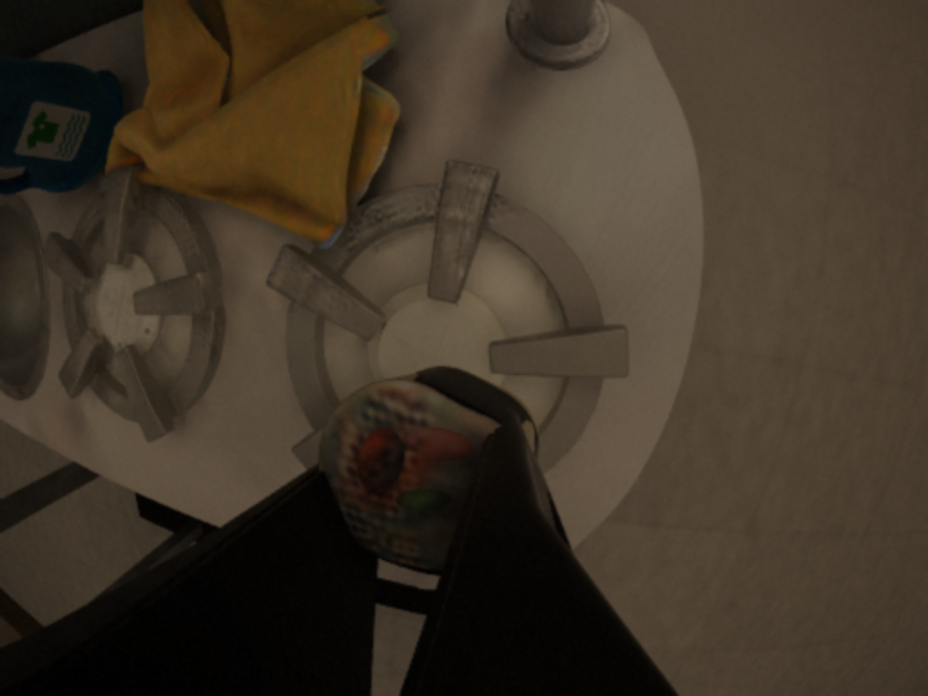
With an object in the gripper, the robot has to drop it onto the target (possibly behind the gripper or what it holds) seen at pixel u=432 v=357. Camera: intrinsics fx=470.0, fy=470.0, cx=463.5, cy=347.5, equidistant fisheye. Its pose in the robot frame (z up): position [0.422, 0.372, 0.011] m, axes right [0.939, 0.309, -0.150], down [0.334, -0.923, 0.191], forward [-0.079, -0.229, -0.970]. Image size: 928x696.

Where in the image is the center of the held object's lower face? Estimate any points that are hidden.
(457, 447)
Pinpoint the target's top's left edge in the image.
(377, 355)
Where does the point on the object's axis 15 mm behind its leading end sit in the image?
(441, 482)
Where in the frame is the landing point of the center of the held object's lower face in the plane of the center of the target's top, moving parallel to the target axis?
(494, 356)
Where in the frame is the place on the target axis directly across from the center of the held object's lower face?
(346, 442)
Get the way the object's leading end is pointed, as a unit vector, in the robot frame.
[0.01, 0.01, -1.00]
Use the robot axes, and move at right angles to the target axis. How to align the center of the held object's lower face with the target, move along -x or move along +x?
-x
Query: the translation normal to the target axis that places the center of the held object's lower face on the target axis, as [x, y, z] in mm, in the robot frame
[-21.9, -8.0, 0.0]
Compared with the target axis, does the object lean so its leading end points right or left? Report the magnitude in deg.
1° right
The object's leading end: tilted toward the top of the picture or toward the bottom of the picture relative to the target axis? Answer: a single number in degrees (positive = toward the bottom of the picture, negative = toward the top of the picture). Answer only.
0
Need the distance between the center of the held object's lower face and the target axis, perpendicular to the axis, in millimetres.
23
